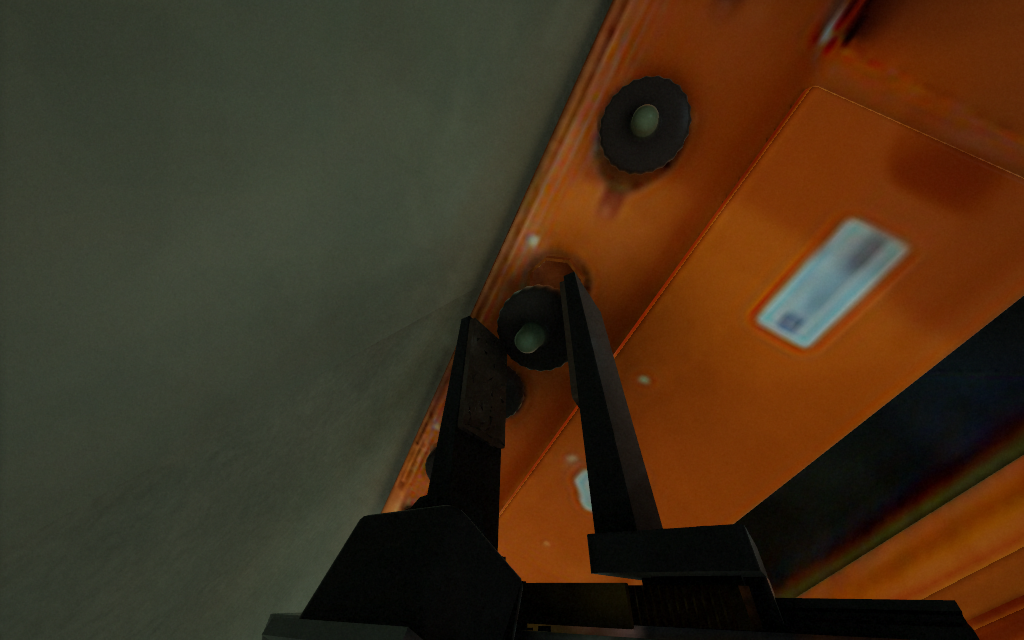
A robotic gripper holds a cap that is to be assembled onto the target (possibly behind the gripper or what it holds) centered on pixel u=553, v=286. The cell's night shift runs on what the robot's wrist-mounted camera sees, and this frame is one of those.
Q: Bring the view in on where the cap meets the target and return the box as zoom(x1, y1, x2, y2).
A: zoom(470, 210, 640, 380)
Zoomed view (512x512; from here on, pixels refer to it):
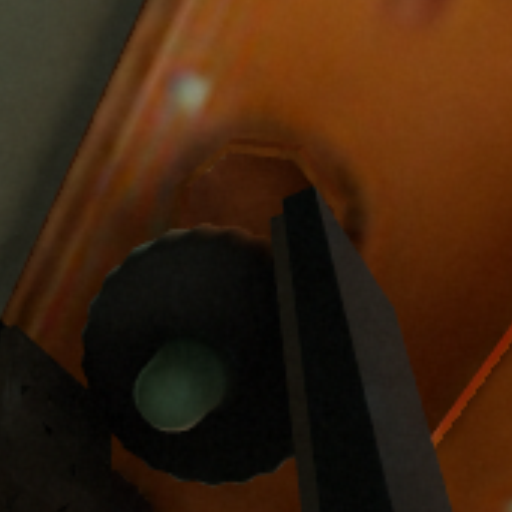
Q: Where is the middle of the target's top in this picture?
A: x=252, y=231
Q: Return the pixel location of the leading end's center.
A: x=217, y=347
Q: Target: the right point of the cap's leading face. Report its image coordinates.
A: x=346, y=363
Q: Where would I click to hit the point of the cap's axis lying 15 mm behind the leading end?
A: x=186, y=379
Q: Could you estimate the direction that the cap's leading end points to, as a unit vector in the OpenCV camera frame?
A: [0.35, -0.25, 0.90]
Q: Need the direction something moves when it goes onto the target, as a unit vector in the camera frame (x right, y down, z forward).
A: [0.31, -0.31, 0.90]
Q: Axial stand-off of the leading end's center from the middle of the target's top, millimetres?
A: 33 mm
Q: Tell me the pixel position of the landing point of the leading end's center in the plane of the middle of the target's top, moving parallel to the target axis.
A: x=261, y=284
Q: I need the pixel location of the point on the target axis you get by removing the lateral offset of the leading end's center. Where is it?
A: x=205, y=284
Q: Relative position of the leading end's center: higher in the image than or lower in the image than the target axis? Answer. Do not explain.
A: Lower
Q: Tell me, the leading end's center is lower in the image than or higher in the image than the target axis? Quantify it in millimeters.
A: Lower, 9 mm
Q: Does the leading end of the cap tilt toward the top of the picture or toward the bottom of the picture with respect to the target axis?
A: Down
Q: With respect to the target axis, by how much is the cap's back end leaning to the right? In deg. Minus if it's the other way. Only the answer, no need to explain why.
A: -2
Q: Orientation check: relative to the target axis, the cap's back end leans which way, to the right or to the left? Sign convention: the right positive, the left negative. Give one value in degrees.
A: -2
